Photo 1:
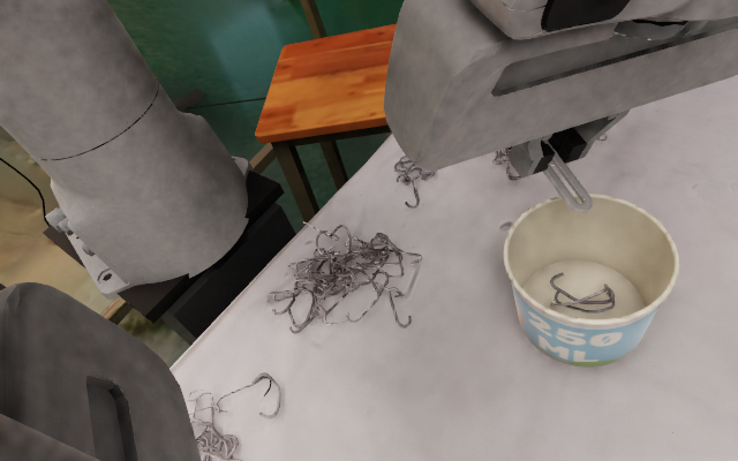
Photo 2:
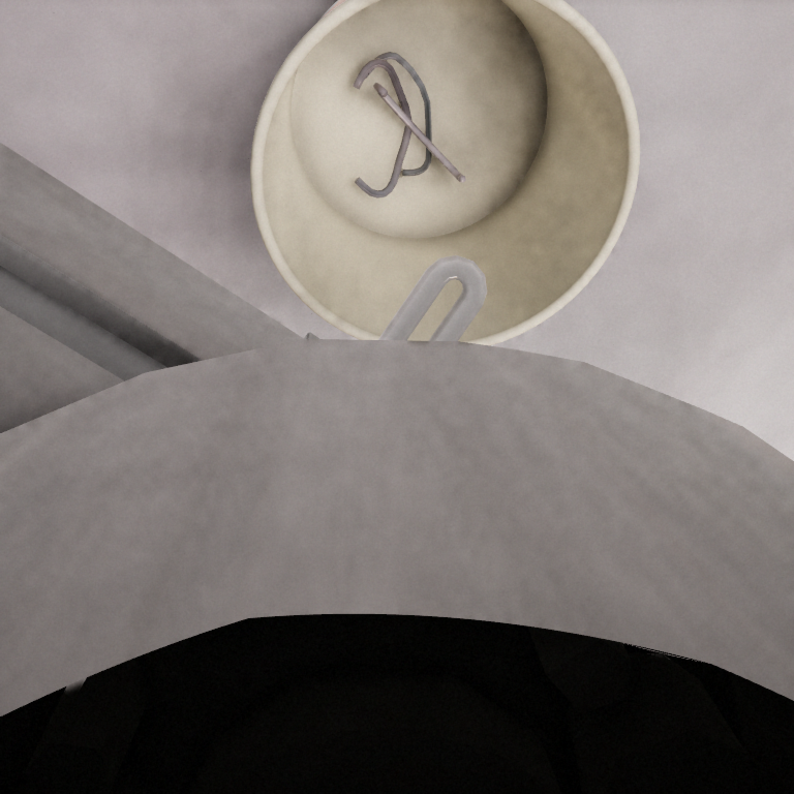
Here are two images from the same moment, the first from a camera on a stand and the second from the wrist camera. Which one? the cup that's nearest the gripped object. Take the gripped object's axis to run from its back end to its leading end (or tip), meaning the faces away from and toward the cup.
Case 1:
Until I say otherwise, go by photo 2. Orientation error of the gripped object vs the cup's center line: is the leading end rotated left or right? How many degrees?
4° left
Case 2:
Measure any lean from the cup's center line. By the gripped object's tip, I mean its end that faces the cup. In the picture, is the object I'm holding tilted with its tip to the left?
Yes
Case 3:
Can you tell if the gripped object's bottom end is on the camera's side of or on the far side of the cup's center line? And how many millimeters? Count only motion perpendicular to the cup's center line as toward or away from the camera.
21.6 mm to the far side
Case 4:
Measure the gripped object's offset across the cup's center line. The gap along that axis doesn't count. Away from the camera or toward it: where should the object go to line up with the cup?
Toward it
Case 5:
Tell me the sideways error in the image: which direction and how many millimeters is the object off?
Left, 22.5 mm
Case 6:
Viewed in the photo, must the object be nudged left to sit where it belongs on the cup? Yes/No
No
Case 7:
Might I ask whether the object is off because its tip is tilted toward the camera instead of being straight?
No
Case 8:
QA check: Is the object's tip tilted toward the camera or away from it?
The tip is tilted 19° away from the camera.
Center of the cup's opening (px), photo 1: [587, 251]
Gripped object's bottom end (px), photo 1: [554, 172]
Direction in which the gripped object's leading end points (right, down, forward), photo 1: [-0.06, 0.51, 0.86]
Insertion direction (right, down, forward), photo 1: [0.24, 0.63, 0.74]
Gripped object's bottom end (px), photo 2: [391, 374]
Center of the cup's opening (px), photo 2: [447, 189]
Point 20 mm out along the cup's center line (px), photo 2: [459, 221]
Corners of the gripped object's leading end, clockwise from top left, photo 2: [443, 243], [496, 280], [344, 496], [291, 464]
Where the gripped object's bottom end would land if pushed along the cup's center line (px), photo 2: [379, 288]
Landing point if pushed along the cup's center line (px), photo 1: [552, 219]
